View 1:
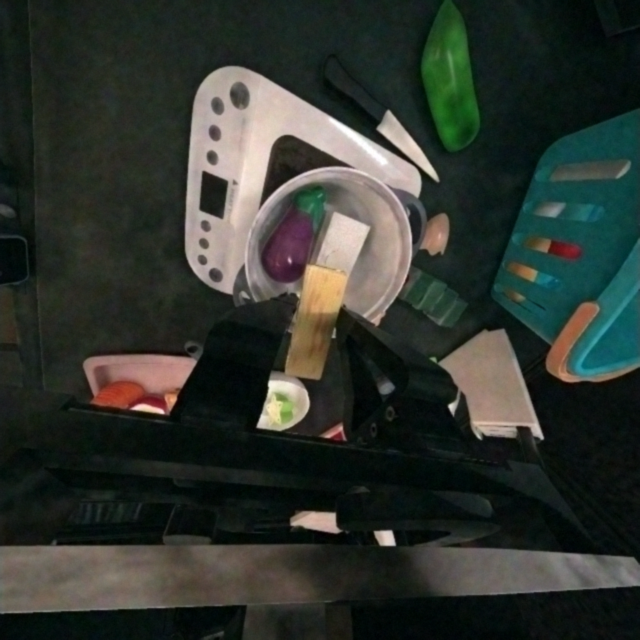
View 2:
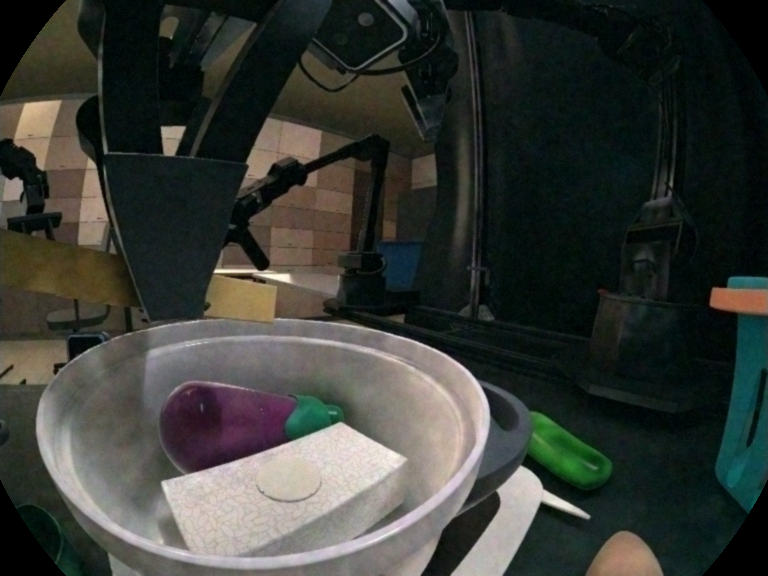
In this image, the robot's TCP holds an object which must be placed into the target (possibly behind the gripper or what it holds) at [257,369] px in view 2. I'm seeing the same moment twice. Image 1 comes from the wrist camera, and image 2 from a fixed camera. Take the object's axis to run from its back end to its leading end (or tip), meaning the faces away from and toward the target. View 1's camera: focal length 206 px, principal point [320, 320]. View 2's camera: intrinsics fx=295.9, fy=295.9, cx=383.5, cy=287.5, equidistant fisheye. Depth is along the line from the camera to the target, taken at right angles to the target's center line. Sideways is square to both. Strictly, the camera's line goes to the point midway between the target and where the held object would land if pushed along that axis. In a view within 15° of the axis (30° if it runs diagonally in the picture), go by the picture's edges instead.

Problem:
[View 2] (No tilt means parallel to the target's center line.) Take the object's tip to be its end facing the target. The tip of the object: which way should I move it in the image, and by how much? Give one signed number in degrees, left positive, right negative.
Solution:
-9.0°

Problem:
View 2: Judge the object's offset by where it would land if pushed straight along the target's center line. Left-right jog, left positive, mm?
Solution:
-34 mm

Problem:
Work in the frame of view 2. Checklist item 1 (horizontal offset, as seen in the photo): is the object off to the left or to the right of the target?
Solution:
Left

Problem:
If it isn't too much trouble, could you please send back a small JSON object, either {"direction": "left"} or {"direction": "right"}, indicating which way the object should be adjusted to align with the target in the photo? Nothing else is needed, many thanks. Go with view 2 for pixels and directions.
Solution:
{"direction": "right"}

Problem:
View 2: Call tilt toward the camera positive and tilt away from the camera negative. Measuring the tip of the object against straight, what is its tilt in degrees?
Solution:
+9.7°
